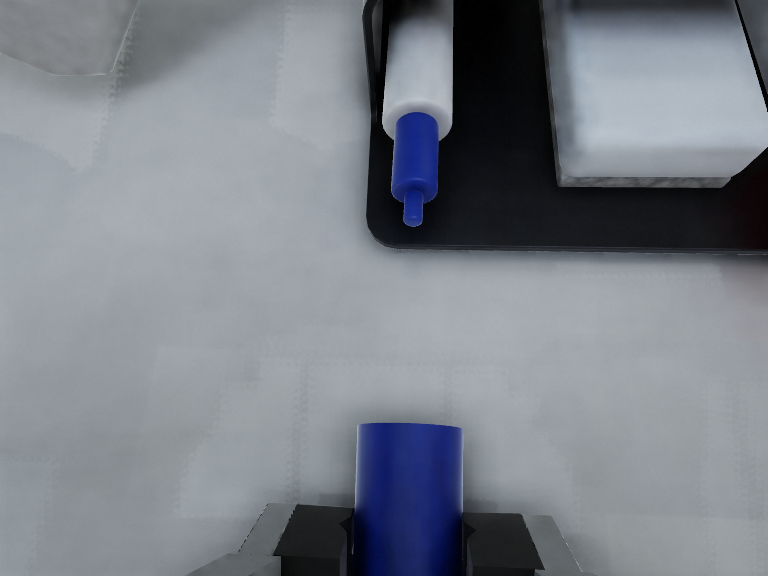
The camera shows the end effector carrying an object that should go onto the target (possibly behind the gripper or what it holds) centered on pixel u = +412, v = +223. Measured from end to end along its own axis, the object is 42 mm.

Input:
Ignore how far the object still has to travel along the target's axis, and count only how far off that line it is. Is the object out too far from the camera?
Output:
No
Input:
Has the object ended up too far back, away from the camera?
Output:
No
